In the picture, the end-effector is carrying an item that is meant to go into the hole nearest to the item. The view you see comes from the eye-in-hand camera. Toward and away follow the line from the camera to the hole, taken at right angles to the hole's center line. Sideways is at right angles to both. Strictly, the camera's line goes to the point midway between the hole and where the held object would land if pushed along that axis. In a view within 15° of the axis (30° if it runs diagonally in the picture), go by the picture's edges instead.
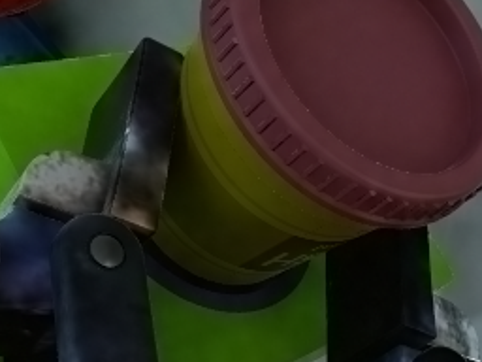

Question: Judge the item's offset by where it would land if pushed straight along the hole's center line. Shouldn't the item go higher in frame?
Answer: Yes
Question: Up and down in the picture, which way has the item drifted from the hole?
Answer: Down
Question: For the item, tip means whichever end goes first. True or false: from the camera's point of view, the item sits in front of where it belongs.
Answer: True
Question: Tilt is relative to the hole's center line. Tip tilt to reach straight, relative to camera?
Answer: 6° toward the camera.
